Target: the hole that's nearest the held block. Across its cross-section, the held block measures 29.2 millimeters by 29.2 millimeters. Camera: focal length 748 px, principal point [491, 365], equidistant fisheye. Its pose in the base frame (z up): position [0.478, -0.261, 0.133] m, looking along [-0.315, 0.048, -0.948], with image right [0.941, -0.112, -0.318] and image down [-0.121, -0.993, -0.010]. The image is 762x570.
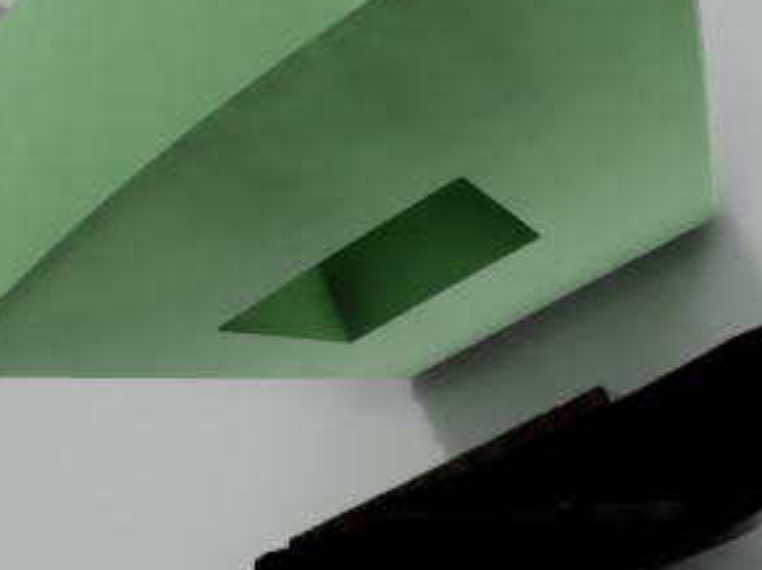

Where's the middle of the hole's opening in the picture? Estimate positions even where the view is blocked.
[394, 277]
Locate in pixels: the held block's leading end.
[476, 456]
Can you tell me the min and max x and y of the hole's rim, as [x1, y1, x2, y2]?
[214, 175, 542, 343]
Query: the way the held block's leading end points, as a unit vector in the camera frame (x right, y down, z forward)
[-0.44, -0.89, 0.15]
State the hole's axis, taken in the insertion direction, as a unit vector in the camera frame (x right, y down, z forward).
[-0.42, -0.90, 0.15]
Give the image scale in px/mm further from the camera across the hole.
2.7
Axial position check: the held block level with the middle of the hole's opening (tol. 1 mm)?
no
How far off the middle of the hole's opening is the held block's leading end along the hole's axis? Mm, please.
22.5 mm
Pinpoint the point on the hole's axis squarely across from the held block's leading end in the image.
[477, 460]
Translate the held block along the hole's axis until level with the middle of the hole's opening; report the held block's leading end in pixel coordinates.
[384, 252]
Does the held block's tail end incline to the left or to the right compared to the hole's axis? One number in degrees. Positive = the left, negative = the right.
-1
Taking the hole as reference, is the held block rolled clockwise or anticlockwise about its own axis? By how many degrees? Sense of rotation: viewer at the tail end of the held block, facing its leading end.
5 degrees clockwise
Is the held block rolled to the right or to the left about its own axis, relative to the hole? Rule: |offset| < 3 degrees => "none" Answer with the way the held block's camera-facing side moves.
right
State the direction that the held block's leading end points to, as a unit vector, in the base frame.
[-0.35, 0.94, 0.00]
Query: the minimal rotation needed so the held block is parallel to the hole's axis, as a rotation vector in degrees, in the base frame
[0, 0, -1]
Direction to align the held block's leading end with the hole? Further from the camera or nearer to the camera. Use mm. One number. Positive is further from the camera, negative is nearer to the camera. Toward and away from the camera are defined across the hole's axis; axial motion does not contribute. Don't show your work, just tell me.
+8.7
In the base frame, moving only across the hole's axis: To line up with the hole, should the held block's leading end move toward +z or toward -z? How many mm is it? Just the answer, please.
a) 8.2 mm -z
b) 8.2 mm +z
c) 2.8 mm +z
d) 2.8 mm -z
a
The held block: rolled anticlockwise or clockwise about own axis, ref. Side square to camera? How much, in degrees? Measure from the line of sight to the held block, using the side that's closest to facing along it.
14 degrees anticlockwise
